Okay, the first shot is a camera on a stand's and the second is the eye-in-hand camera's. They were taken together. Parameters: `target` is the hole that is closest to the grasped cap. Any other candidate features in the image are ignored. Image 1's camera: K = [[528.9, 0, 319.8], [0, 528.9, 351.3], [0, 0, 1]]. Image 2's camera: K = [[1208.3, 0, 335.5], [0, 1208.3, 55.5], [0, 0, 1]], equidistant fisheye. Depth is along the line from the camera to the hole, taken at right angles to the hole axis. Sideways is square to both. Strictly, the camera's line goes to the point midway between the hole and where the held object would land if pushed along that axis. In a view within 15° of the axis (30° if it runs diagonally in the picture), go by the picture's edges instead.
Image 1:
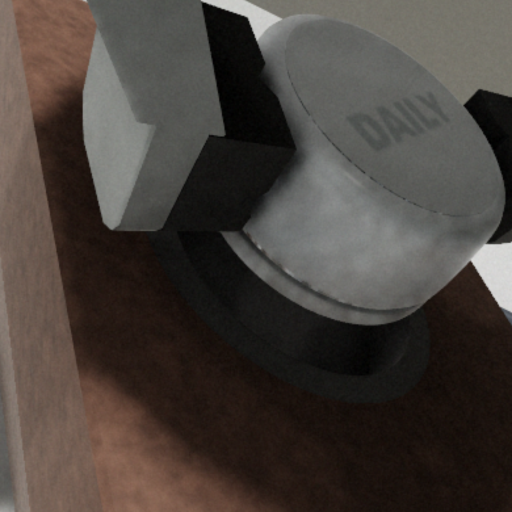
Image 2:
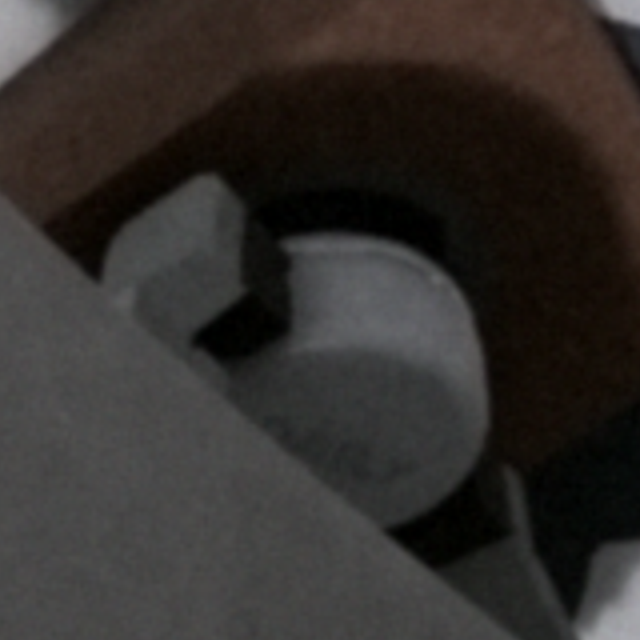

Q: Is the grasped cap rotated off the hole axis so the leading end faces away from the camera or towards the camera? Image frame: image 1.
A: Away

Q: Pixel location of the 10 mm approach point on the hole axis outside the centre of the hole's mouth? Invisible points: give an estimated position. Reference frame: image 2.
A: (333, 364)

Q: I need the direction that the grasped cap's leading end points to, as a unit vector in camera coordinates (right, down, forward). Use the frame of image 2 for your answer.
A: [-0.08, -0.45, 0.89]

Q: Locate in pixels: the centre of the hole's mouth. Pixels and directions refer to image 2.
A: (316, 317)

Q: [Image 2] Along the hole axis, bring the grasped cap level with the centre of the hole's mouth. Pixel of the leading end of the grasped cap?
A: (311, 306)

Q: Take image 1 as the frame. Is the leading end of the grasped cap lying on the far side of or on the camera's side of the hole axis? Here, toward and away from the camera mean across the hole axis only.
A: Camera's side

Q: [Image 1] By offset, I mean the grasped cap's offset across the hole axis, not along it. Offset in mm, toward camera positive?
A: 1.2 mm

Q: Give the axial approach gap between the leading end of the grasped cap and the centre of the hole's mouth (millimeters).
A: 9.3 mm

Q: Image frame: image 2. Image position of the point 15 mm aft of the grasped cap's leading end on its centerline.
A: (336, 426)

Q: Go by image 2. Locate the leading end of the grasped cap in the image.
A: (327, 350)

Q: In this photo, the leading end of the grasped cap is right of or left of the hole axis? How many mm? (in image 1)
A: Left, 1.9 mm

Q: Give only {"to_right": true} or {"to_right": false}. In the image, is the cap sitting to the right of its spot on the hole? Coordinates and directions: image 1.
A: {"to_right": false}

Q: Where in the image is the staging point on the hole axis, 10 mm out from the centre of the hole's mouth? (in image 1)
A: (341, 214)

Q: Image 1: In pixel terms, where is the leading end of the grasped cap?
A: (326, 212)

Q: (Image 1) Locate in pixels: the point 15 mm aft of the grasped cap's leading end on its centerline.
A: (383, 137)

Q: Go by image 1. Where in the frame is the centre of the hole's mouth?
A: (305, 258)

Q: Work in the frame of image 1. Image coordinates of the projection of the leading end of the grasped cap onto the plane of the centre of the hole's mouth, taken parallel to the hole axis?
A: (293, 253)
